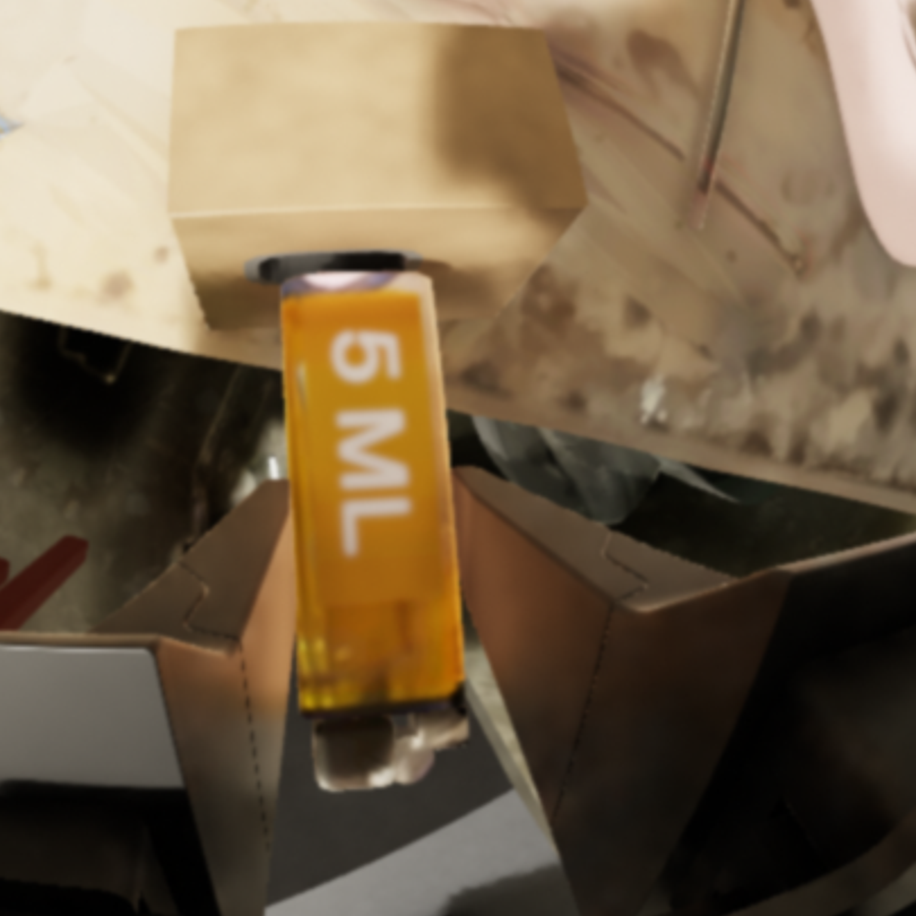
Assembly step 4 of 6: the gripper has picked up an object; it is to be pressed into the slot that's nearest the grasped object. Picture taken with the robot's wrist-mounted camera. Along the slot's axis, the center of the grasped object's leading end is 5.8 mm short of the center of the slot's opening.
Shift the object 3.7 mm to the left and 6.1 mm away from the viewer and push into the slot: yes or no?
Yes. It's already straight, so go ahead.
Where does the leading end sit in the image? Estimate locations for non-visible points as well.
(355, 282)
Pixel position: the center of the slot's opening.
(333, 267)
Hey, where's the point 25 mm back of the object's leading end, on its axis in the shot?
(365, 424)
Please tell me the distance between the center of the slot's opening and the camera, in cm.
13.1 cm
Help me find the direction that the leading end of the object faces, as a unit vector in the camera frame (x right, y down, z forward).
[-0.05, -0.96, 0.27]
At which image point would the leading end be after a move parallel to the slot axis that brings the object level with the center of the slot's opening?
(352, 252)
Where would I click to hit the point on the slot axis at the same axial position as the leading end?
(335, 296)
